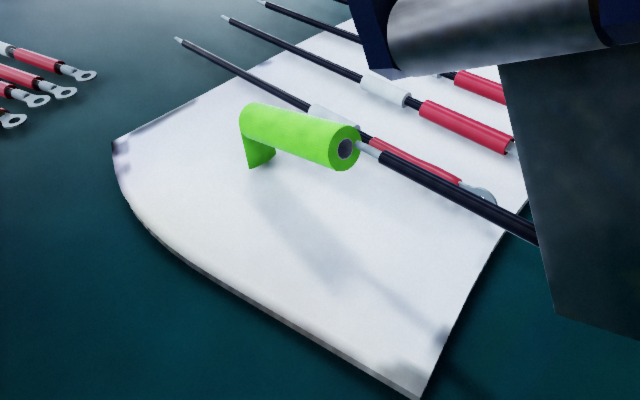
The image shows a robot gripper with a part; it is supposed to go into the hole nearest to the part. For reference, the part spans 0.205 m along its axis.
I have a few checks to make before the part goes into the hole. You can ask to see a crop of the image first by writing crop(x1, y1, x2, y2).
crop(310, 110, 410, 210)
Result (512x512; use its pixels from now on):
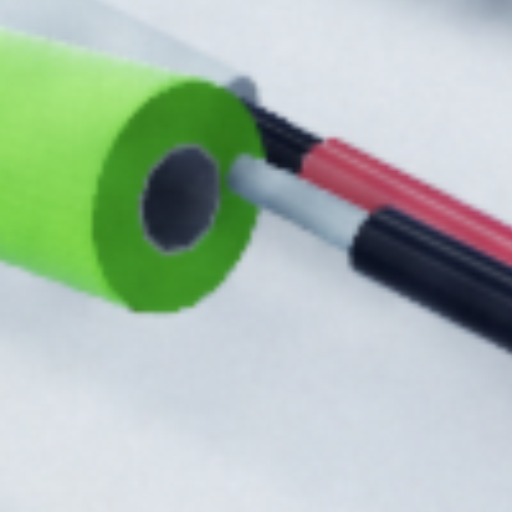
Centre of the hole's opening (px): (181,199)
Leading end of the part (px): (240,172)
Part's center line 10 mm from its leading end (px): (374,240)
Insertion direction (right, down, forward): [-0.65, -0.30, 0.70]
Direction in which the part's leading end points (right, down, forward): [-0.67, -0.45, 0.59]
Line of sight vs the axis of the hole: 46°
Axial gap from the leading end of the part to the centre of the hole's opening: 0.5 mm
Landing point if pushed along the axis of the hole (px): (234,170)
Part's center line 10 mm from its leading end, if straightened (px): (373,211)
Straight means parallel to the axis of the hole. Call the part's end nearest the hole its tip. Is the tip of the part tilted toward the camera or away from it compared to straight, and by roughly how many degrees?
Toward the camera, 6°
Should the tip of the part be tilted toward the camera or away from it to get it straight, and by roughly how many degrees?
Away from the camera, 6°
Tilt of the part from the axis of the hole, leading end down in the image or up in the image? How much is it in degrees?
Up, 9°
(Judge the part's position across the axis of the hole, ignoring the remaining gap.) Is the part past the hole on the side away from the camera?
Yes
